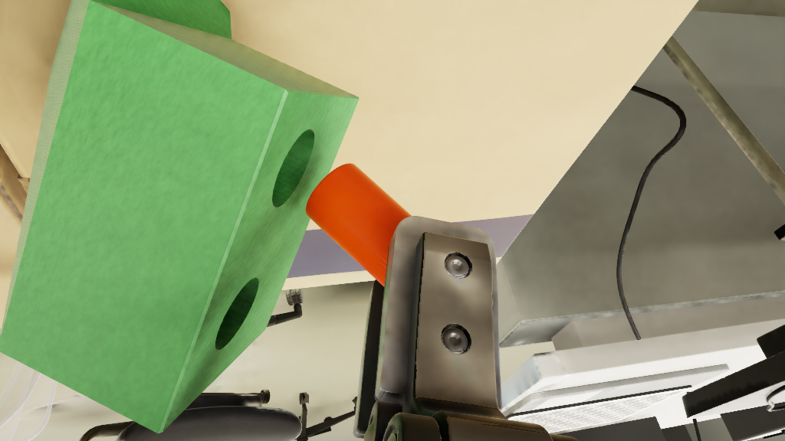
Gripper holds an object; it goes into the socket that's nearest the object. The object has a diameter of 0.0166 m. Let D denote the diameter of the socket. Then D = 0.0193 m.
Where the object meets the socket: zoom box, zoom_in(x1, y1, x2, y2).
zoom_in(250, 80, 490, 320)
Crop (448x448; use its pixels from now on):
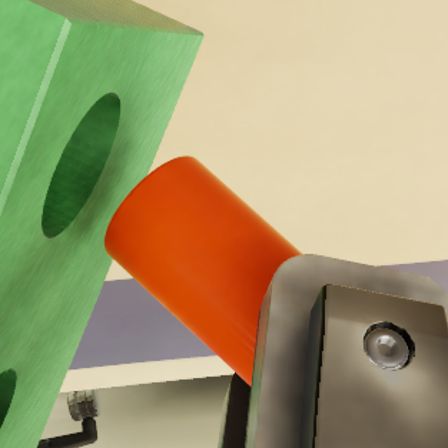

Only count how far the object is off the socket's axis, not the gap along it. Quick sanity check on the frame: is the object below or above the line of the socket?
Below

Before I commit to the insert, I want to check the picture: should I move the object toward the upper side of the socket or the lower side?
Move it toward the upper side in the picture.

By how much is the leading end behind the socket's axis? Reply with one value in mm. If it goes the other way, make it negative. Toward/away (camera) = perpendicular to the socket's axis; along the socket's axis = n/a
+7.7

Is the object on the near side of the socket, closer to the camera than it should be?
No

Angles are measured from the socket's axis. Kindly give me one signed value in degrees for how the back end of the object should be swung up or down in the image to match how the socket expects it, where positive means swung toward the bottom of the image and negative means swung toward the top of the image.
-16.1°

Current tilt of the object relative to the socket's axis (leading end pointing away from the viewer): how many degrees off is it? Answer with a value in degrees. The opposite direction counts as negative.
+11.6

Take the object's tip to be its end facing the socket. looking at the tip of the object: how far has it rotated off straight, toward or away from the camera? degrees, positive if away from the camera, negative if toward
+11.6°

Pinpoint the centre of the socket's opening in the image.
[82, 165]

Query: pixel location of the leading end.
[150, 204]

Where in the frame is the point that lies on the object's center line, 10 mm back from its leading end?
[205, 255]

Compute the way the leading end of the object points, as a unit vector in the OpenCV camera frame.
[-0.72, -0.65, 0.26]

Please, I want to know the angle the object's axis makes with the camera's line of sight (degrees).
68.2

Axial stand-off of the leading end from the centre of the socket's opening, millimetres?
8.0 mm

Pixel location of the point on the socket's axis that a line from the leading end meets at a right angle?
[142, 193]

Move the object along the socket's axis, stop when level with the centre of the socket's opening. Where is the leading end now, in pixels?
[94, 178]

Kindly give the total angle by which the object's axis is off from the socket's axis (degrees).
19.7
